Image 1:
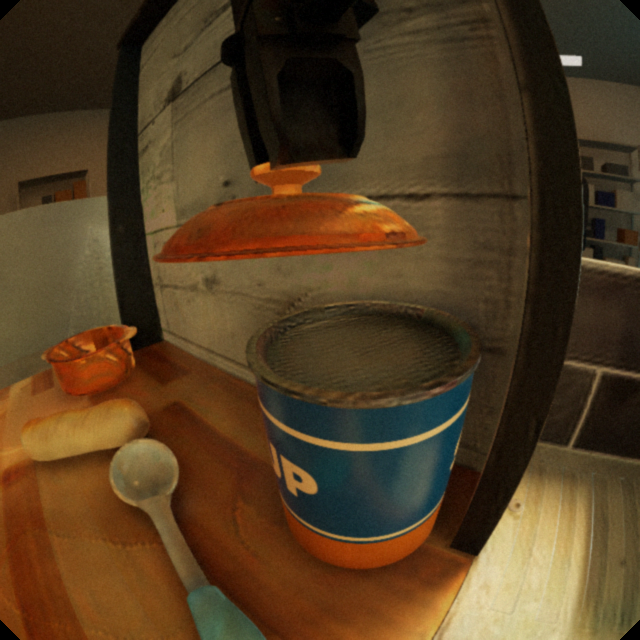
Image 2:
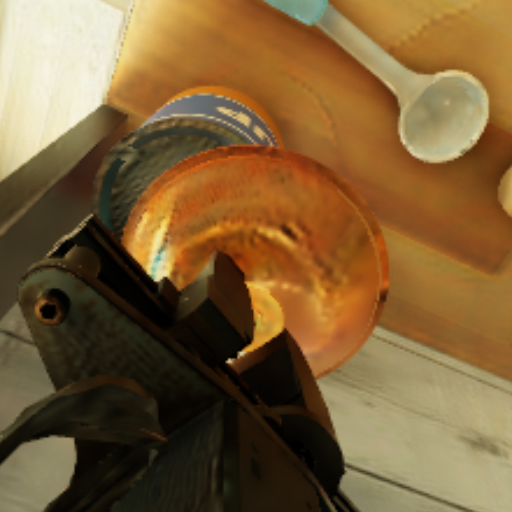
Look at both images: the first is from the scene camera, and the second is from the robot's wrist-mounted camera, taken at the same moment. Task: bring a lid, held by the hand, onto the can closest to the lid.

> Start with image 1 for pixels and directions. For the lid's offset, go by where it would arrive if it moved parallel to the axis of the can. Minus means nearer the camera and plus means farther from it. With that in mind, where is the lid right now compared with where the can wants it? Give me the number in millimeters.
+15.8 mm

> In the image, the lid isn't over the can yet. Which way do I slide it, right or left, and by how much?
Right, 20.3 mm

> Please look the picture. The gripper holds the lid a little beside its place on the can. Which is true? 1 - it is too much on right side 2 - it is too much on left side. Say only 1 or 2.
2

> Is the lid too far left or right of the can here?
left
